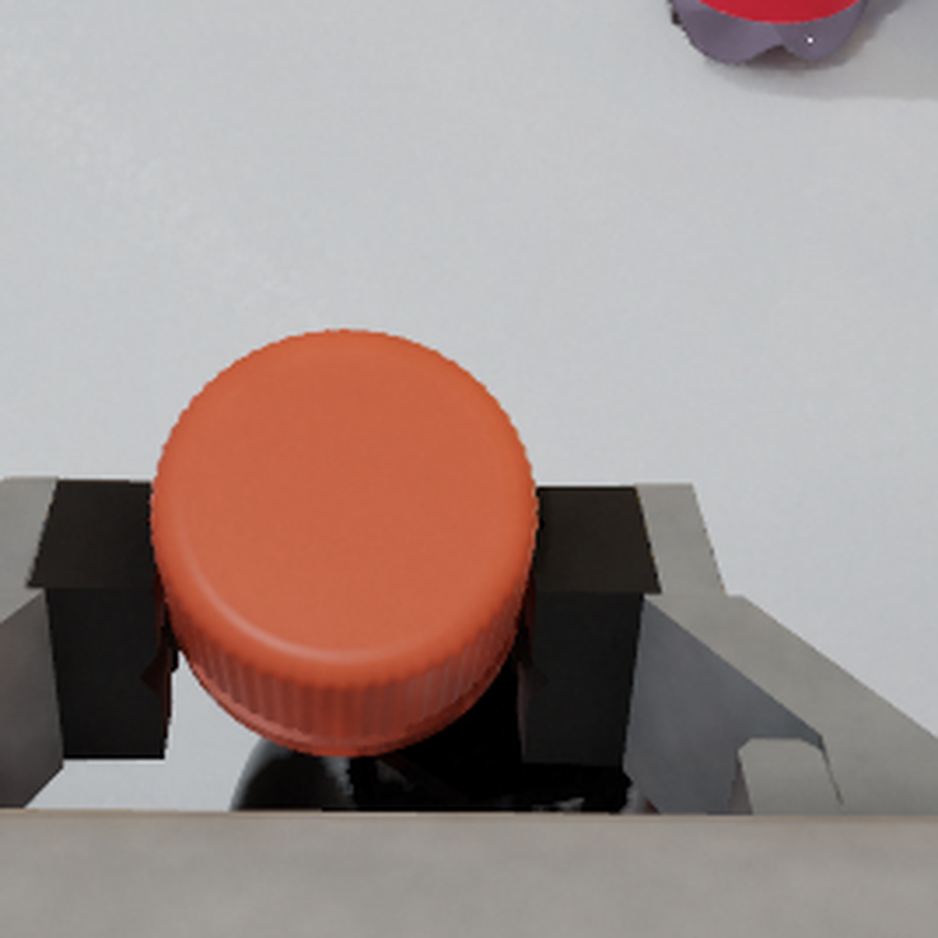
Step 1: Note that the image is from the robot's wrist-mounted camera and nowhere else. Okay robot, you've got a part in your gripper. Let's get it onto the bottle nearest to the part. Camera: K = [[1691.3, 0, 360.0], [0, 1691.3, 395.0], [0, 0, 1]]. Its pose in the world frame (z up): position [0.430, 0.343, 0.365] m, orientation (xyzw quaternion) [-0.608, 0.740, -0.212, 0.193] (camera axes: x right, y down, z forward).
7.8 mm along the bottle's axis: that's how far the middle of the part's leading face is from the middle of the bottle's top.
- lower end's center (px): (345,581)
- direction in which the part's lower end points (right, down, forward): [0.00, 0.41, 0.91]

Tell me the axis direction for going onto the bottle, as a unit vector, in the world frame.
[0.00, 0.00, -1.00]

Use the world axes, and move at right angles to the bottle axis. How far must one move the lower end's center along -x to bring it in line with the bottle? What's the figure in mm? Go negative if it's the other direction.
8.4

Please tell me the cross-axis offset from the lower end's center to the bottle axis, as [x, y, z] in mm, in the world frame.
[-8.4, -11.7, 0.0]
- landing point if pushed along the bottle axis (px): (348,621)
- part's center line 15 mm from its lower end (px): (344,522)
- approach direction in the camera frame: [0.03, 0.55, 0.84]
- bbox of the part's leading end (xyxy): [169, 421, 521, 756]
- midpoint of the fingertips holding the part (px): (346,535)
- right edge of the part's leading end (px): (522,585)

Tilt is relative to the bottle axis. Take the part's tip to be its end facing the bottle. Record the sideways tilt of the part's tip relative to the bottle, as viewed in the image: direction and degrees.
Left, 2°

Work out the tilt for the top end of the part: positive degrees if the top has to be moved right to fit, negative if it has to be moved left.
-2°

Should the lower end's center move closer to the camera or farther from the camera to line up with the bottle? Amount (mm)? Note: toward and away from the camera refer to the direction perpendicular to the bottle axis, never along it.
5.8 mm closer

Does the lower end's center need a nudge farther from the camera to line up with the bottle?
no

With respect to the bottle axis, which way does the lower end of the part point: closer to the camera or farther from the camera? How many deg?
9 degrees farther

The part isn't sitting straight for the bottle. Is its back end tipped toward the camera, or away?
Toward
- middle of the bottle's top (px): (497,682)
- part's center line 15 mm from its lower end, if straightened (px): (338,495)
